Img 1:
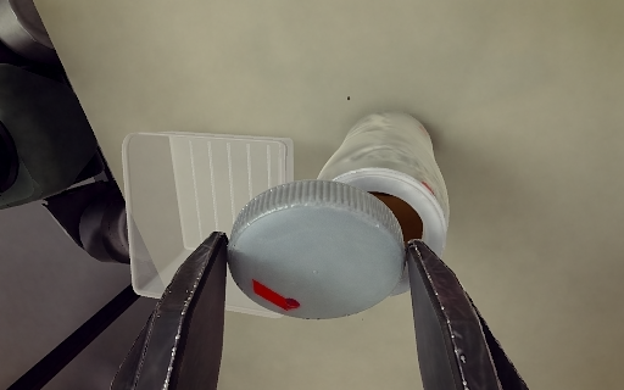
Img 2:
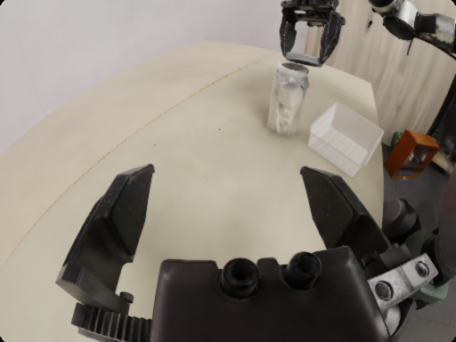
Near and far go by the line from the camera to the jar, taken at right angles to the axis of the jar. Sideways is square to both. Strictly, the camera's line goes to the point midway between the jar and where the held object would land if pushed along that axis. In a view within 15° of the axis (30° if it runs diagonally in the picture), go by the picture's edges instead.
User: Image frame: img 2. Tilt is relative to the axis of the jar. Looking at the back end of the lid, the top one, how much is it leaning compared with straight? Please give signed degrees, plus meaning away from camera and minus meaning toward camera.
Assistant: +20°
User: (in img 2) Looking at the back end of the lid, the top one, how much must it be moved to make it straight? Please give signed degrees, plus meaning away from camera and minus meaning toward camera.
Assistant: -20°
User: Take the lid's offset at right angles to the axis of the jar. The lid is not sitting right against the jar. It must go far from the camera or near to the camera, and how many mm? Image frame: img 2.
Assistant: Far from the camera, by 8.8 mm.
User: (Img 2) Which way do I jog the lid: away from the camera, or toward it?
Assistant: away
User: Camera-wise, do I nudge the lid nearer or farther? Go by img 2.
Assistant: farther
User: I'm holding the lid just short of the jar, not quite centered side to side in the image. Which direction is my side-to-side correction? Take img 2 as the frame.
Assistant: Leftward.
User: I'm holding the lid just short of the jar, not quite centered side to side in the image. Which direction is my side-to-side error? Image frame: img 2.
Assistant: Rightward.
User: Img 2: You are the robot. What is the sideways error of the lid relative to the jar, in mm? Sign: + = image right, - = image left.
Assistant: +13.2 mm
